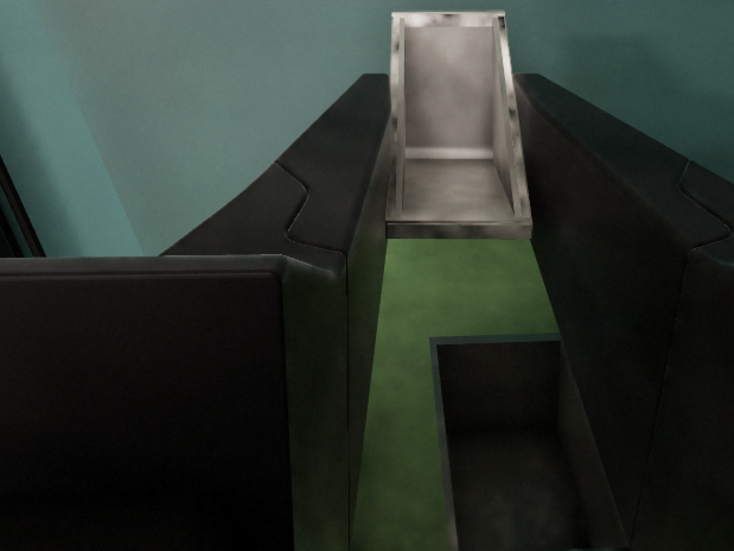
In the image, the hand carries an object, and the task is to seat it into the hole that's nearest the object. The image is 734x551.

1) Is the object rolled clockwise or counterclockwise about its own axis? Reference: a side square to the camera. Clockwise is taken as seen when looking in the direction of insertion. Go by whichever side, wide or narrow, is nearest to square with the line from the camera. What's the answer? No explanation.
counterclockwise

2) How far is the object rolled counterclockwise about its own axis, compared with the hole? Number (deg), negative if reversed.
-3

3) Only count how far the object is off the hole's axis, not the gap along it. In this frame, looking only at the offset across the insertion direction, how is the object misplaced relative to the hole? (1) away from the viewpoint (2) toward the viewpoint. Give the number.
1

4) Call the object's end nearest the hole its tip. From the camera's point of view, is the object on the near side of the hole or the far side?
The far side.

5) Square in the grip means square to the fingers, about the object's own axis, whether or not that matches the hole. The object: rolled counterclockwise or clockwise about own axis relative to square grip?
clockwise

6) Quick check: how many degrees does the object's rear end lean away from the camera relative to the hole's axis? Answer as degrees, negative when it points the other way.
12

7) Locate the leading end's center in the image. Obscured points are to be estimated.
[452, 202]

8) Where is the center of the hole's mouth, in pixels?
[518, 429]

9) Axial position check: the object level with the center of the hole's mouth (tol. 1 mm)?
no

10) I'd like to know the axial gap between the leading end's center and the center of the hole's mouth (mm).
24.1 mm

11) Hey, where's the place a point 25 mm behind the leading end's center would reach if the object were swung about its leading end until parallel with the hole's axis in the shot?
[452, 40]

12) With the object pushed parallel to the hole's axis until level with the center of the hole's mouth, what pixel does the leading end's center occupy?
[453, 343]
